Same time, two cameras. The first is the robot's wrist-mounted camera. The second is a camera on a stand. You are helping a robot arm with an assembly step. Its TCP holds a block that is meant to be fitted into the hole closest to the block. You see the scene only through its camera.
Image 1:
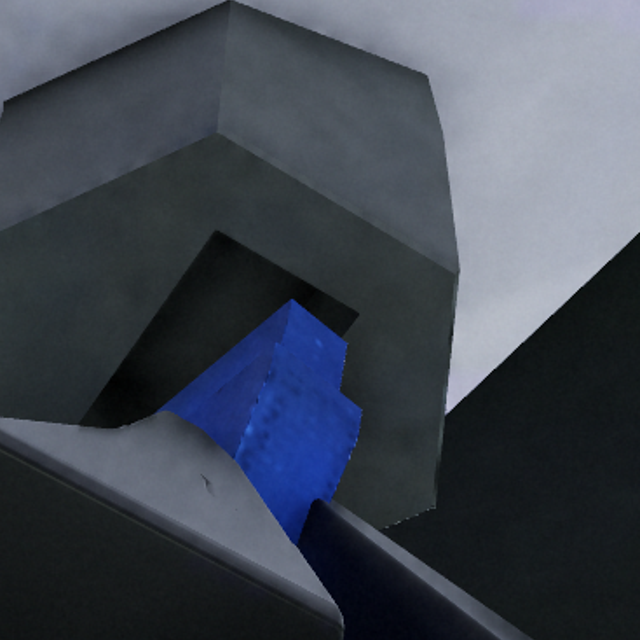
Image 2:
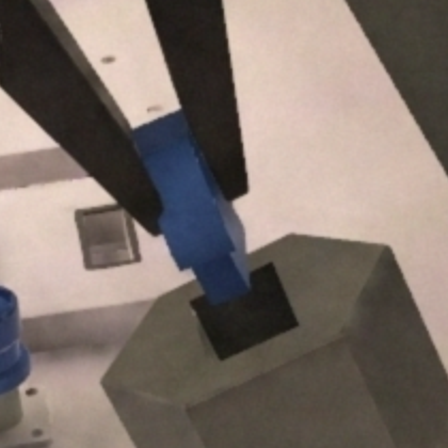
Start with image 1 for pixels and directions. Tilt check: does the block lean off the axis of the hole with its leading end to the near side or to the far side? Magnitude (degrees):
Near side, 8.1°
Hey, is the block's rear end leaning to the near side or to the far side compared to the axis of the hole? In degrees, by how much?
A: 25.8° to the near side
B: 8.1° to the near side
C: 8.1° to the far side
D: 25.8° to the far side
C
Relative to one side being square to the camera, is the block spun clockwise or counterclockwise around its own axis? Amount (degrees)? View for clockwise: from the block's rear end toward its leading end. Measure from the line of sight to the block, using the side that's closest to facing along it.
Clockwise, 32.4°
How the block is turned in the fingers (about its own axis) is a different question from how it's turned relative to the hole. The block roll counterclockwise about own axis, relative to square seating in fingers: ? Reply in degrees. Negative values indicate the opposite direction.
-9.9
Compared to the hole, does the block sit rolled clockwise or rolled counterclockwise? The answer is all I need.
Clockwise
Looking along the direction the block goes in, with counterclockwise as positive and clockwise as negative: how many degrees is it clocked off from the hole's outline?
-9.5°
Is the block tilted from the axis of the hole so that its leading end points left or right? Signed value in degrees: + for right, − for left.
5.1
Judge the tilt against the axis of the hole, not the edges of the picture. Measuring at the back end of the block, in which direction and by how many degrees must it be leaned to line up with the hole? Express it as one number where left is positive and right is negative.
-5.1°
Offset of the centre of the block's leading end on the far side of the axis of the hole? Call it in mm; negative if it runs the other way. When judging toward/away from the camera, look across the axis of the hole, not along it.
-4.1
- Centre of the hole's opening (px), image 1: [206, 382]
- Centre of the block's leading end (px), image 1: [247, 380]
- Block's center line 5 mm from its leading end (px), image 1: [239, 417]
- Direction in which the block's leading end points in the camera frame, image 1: [0.07, -0.56, 0.82]
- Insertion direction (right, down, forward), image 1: [-0.04, -0.45, 0.89]
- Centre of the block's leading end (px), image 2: [228, 266]
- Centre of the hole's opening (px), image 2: [241, 312]
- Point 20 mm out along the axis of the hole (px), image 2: [187, 205]
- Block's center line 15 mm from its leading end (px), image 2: [189, 192]
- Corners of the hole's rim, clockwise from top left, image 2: [189, 301], [272, 261], [300, 325], [208, 368]
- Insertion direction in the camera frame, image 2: [0.45, 0.81, 0.38]
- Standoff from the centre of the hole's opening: 5.9 mm
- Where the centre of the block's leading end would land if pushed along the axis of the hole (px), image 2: [243, 296]
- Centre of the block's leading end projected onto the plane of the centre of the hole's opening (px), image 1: [249, 346]
